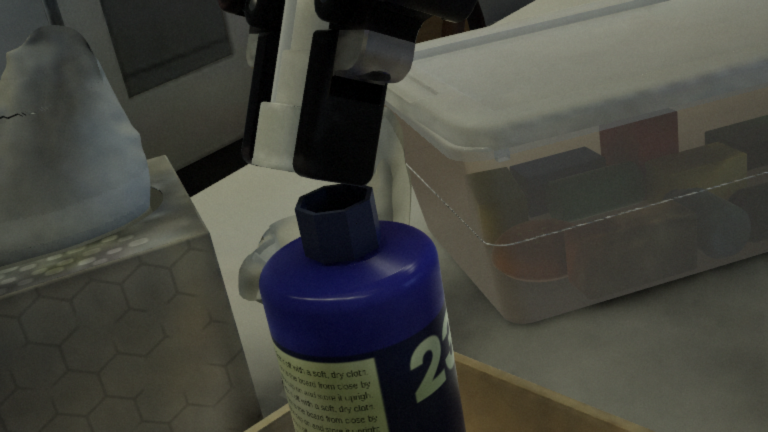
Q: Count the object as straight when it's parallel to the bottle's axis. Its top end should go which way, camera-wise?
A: Toward the camera.

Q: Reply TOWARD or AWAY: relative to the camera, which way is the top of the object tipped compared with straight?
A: AWAY

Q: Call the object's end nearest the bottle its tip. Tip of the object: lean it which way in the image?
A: Right

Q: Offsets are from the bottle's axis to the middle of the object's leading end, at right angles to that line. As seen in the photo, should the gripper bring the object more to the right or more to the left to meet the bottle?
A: It should bring it more to the right.

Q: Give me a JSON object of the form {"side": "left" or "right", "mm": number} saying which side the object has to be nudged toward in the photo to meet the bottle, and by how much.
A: {"side": "right", "mm": 6.9}

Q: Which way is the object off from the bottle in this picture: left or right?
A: left

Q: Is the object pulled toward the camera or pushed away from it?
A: pushed

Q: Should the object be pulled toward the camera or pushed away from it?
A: pulled
